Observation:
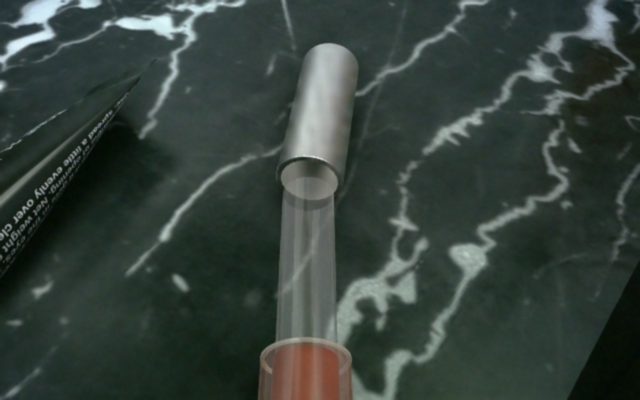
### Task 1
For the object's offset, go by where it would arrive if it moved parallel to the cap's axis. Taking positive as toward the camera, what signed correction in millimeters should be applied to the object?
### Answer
+2.1 mm

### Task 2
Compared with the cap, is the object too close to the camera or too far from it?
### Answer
Too far

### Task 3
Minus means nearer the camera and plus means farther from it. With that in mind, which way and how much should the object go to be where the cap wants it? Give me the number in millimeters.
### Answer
-2.1 mm

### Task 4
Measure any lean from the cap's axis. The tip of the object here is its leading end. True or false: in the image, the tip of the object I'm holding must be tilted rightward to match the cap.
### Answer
True

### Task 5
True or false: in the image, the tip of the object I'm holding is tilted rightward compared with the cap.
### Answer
False
